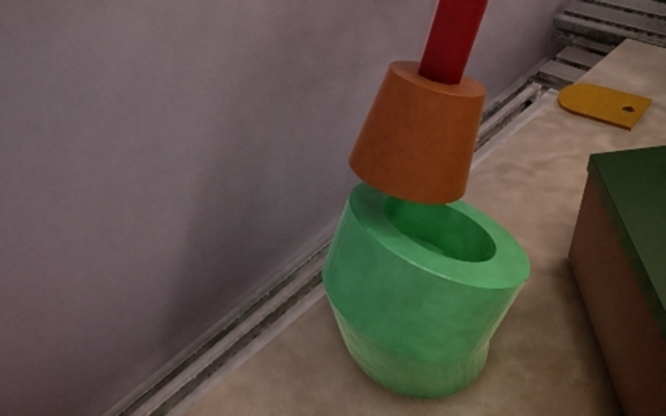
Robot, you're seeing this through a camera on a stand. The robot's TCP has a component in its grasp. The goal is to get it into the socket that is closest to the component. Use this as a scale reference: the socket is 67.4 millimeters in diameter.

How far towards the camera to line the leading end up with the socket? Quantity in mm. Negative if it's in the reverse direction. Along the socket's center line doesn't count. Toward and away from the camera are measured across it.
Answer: -10.2
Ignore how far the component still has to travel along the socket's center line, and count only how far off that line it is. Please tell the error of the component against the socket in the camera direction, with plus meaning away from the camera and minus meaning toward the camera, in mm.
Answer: -10.2 mm
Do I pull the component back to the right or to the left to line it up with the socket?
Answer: right
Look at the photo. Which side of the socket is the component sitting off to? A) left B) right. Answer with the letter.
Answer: A
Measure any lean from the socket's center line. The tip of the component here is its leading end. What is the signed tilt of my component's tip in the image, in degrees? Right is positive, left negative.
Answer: 4°
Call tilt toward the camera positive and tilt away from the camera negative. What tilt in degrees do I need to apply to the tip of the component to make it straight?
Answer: +5°
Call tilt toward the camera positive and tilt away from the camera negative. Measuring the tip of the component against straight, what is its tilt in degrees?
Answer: -5°
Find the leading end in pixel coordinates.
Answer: x=406, y=172
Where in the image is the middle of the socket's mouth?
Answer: x=439, y=225
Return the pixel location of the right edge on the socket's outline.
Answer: x=496, y=250
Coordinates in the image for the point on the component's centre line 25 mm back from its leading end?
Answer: x=420, y=128
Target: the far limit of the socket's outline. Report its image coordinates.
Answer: x=446, y=204
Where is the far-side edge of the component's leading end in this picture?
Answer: x=418, y=152
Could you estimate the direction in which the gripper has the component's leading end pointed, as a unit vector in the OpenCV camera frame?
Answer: [-0.21, 0.84, 0.51]
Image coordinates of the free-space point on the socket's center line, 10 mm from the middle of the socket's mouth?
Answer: x=446, y=210
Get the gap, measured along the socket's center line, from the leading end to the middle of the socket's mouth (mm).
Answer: 24.9
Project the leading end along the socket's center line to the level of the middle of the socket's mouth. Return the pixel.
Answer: x=390, y=211
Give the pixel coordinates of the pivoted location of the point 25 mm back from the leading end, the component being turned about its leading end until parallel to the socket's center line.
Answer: x=425, y=129
